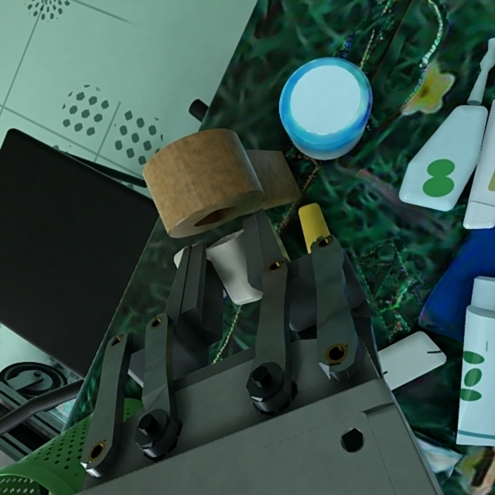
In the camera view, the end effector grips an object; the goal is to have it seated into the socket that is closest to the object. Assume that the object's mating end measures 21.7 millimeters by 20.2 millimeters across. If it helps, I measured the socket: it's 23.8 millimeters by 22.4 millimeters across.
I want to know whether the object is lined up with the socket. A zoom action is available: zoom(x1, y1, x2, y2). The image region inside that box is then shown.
zoom(140, 170, 310, 340)
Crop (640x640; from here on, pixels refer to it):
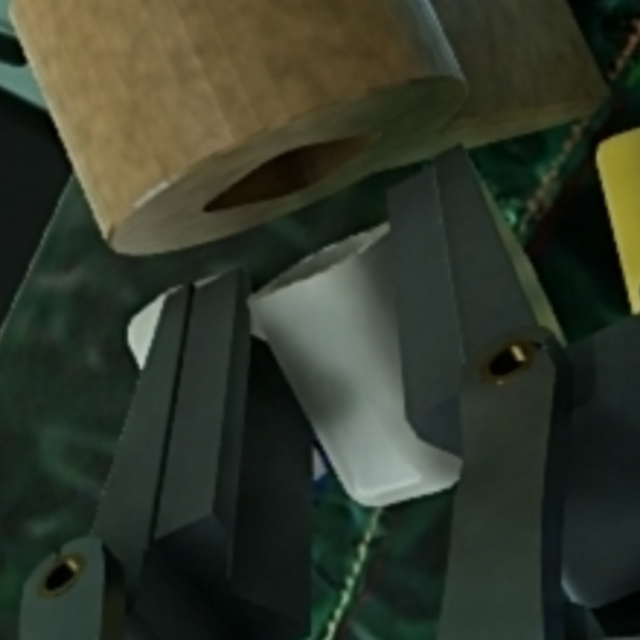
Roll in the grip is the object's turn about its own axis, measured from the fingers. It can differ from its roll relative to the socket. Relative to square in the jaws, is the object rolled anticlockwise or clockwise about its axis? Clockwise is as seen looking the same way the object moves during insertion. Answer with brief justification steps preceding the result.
Across its leading end, its midline runs from (273, 280) to (379, 234)
Square in the fingers, that would run from (263, 288) to (387, 227)
So it's rolled about 22° anticlockwise
Final answer: anticlockwise
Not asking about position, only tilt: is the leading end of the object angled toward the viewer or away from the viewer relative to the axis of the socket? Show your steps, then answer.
If it were straight, the object would be seen about 82° from end-on
It's seen about 96° from end-on
Its tail end leans 96 - 82 = 14° away from the viewer, so its leading end points toward the viewer
Final answer: toward
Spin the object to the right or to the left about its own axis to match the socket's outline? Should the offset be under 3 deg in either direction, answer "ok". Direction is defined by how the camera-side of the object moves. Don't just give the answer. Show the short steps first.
Across its leading end, its midline runs from (273, 280) to (379, 234)
Matched to the socket, that would run from (278, 276) to (374, 238)
So it's rolled about 7° to the right
Final answer: left
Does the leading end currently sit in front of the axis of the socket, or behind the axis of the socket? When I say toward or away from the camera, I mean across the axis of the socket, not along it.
in front
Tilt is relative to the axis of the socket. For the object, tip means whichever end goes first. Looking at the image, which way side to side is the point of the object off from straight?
Left
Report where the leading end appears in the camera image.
(324, 258)
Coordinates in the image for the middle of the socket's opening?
(292, 172)
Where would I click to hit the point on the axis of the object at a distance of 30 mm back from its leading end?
(422, 442)
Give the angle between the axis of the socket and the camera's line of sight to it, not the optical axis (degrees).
78 deg
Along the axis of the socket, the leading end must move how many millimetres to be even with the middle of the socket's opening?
14.0 mm
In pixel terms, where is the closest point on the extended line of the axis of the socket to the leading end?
(331, 260)
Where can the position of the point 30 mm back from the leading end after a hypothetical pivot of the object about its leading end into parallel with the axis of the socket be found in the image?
(412, 455)
